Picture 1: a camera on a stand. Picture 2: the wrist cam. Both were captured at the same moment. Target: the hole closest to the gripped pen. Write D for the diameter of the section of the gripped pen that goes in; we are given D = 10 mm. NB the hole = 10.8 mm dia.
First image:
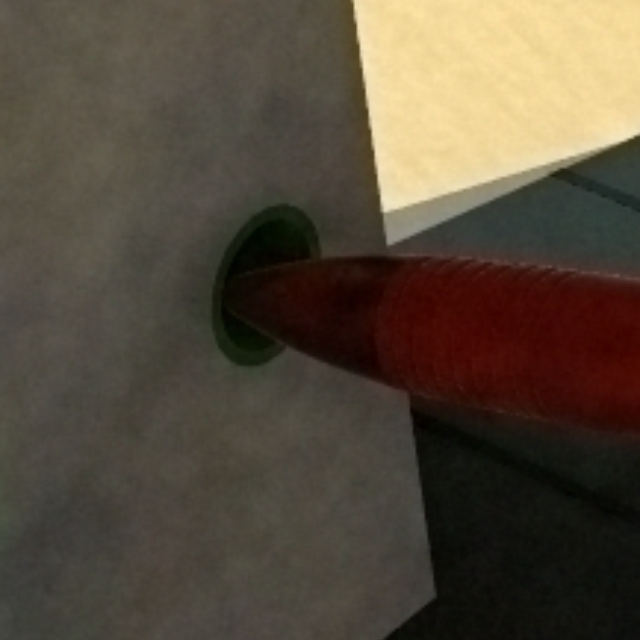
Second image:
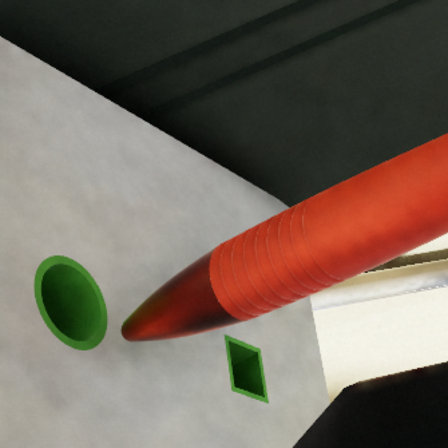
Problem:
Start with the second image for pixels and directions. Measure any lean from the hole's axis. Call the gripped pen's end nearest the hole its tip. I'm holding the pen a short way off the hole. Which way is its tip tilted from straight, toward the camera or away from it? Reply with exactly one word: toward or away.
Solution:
away

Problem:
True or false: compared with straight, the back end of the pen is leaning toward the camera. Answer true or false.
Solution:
true

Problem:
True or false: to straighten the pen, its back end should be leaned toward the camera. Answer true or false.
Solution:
false

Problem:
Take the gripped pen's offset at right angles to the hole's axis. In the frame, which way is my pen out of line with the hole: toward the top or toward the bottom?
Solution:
bottom

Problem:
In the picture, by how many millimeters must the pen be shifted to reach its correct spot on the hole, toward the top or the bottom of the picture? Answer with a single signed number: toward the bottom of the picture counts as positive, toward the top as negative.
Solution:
-7 mm

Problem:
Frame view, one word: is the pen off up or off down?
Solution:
down

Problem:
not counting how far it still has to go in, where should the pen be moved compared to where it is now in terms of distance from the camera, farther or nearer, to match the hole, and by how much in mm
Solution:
nearer, 3 mm

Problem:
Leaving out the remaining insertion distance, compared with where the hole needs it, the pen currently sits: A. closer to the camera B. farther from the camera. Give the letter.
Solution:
B

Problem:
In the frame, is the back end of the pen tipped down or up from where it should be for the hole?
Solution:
down
